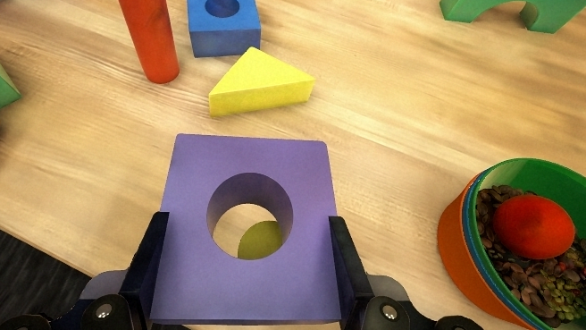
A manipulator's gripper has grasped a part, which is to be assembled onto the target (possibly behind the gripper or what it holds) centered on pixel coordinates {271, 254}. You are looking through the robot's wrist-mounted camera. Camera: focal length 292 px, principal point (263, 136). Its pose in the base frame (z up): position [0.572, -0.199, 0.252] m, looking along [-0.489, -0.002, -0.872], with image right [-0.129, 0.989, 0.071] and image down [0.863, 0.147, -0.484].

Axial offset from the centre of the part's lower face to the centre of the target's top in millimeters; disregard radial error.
Can't tell exactly when looking along the axis: probably 0 to 19 mm. A look from the side would settle it.
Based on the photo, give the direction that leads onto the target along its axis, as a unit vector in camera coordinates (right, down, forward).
[-0.07, 0.48, 0.87]
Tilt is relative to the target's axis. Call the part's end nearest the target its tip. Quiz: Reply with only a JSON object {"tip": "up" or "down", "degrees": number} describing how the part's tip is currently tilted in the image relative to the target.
{"tip": "down", "degrees": 5}
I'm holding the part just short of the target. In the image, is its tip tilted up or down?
Down
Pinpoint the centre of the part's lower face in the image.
(247, 238)
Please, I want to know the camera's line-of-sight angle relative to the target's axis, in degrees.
9 deg
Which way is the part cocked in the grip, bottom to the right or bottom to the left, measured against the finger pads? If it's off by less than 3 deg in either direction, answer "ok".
ok
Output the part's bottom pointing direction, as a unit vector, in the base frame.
[0.10, 0.00, -1.00]
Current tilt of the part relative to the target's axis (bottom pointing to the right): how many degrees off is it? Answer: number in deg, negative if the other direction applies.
-1
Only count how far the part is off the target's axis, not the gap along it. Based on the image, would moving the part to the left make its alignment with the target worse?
Yes
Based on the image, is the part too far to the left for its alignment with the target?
Yes
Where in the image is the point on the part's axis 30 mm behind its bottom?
(249, 218)
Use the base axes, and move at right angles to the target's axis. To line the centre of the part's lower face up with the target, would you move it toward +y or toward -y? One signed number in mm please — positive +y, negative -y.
14.7
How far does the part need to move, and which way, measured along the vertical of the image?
5.9 mm toward the bottom
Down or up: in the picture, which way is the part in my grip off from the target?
up
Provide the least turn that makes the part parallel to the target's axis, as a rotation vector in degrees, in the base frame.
[0, 6, 0]
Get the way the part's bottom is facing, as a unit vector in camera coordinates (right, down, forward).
[-0.08, 0.56, 0.82]
